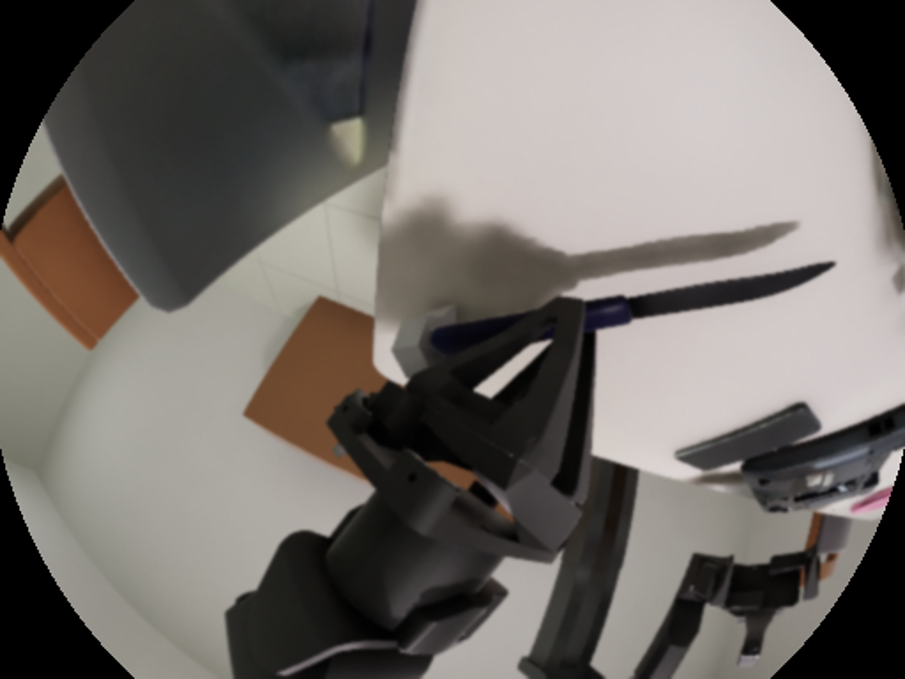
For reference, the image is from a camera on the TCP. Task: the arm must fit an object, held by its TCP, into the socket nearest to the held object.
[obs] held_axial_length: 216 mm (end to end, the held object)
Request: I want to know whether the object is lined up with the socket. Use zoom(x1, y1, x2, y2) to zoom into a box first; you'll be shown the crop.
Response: zoom(360, 260, 540, 440)
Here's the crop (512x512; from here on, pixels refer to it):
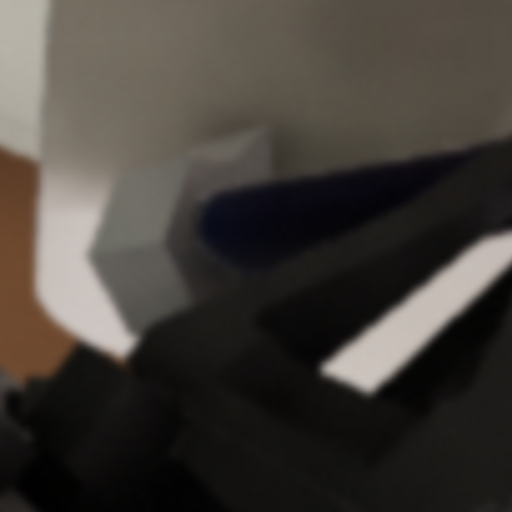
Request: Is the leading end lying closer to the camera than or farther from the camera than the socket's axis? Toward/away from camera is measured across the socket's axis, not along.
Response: closer
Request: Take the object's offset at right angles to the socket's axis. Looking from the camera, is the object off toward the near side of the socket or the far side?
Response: Near side
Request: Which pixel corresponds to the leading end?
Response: (214,242)
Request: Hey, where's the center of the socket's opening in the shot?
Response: (234,241)
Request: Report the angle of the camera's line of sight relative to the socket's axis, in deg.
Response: 47°
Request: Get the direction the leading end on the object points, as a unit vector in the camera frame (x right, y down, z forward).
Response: [-0.78, 0.15, 0.60]
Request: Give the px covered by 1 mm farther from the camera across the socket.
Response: 3.1
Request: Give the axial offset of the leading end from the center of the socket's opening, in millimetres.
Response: 1.2 mm
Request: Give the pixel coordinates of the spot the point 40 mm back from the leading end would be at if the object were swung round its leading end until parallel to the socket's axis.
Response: (370,213)
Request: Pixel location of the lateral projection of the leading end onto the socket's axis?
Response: (238,241)
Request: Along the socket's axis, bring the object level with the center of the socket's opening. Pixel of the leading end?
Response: (210,243)
